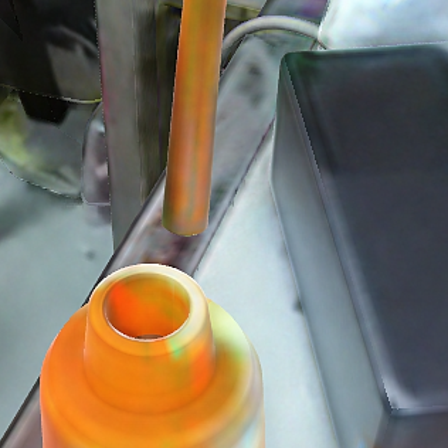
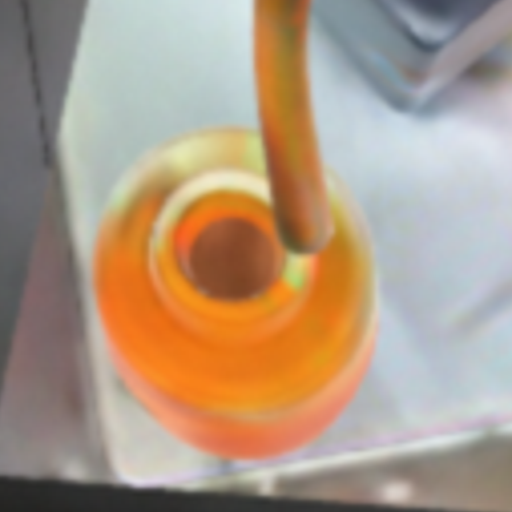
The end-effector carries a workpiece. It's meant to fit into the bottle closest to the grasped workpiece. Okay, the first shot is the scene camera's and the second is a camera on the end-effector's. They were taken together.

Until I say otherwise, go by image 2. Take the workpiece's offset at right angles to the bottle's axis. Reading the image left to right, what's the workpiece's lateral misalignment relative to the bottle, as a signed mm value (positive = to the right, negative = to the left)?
+9.0 mm
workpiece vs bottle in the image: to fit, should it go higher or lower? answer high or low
high
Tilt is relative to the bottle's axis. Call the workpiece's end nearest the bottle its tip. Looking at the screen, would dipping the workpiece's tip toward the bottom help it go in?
No
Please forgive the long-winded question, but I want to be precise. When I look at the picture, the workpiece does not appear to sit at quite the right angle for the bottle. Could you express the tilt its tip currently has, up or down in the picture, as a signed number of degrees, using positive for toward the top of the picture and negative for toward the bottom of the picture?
-15.5°
